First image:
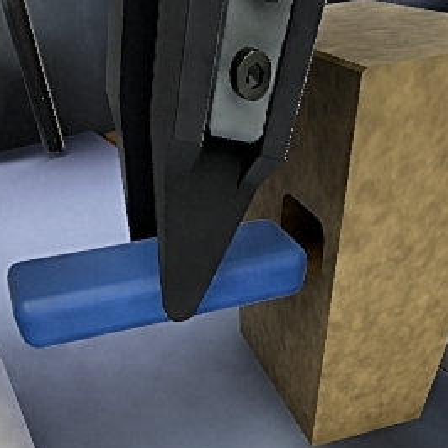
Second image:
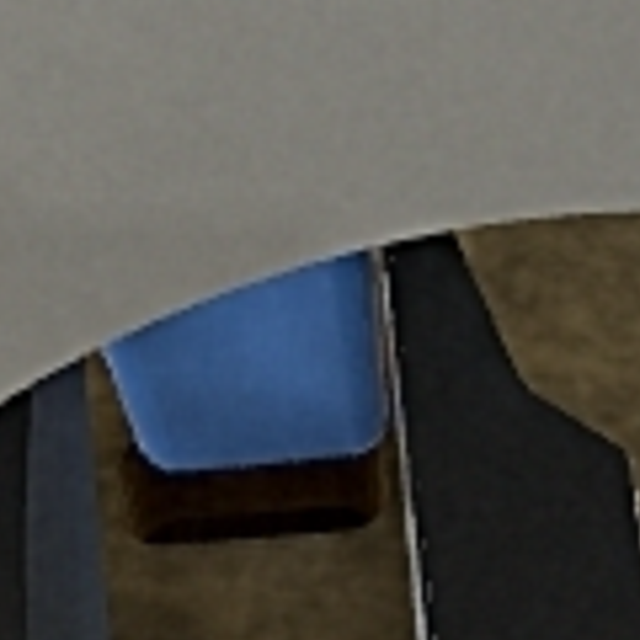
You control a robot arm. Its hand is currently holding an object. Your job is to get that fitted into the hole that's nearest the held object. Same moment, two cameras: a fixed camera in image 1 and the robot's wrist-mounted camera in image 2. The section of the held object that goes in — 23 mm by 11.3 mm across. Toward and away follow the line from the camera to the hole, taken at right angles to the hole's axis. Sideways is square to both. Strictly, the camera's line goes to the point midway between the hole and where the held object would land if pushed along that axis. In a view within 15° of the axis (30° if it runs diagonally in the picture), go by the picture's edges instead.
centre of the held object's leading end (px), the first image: (290, 253)
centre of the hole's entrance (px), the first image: (300, 236)
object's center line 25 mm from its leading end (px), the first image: (196, 272)
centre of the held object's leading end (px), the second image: (268, 429)
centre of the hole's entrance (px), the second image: (250, 479)
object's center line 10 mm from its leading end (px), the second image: (253, 364)
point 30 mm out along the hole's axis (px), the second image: (221, 238)
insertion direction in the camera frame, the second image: [0.01, 0.71, 0.70]
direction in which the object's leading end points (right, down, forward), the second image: [0.08, 0.66, 0.75]
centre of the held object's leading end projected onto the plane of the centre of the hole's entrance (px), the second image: (269, 440)
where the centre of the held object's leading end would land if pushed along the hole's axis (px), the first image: (296, 252)
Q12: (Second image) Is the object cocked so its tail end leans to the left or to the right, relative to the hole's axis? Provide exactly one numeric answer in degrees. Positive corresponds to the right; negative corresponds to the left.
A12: -4
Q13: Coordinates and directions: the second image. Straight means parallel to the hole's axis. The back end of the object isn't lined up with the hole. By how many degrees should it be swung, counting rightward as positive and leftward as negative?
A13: +4°
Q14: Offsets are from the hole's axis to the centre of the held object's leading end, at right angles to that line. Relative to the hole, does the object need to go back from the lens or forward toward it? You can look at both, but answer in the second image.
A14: Forward toward the lens, 4.4 mm.
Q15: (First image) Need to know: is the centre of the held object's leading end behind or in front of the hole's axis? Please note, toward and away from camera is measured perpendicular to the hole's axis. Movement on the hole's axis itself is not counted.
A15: behind
